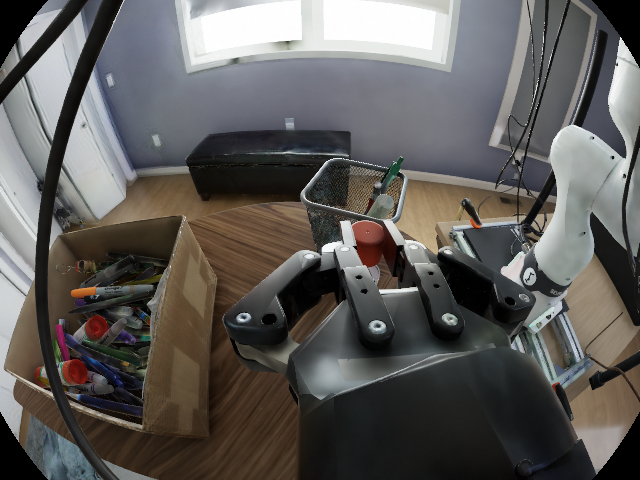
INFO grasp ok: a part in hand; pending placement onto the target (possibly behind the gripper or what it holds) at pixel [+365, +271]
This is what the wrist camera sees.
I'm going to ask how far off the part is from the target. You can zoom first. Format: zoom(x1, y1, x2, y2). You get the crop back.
zoom(290, 200, 390, 300)
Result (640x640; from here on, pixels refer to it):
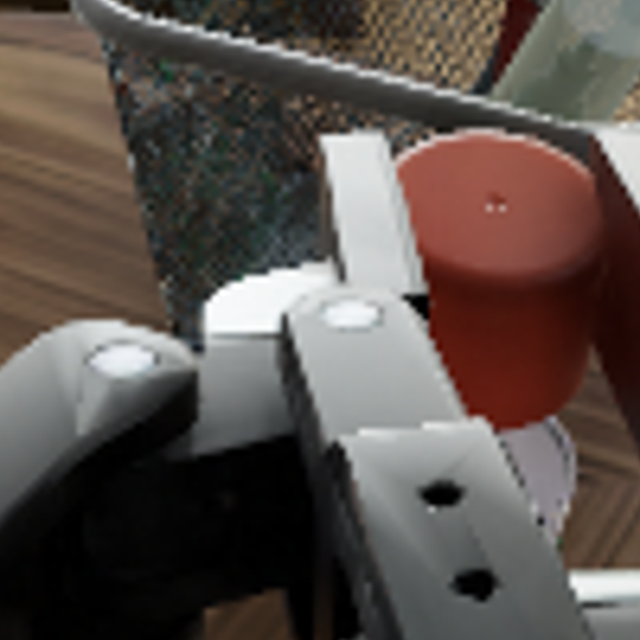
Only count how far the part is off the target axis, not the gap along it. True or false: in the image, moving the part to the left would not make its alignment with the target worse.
False
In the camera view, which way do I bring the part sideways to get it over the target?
To the right
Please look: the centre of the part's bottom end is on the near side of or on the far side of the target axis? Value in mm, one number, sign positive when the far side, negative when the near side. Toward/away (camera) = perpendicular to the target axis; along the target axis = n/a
0
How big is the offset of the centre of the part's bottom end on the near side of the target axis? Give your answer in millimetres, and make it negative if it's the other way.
0
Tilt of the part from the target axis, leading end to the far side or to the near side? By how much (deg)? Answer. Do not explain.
3.9° to the near side
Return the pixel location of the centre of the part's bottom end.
x=473, y=347
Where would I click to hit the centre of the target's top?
x=484, y=459
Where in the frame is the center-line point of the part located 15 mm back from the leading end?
x=488, y=249
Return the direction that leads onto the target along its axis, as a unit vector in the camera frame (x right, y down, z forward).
[0.00, 0.68, 0.73]
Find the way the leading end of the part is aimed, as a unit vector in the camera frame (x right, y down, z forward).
[0.01, 0.73, 0.68]
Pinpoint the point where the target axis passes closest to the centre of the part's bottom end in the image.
x=509, y=355
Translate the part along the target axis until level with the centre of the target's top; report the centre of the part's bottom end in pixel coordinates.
x=450, y=452
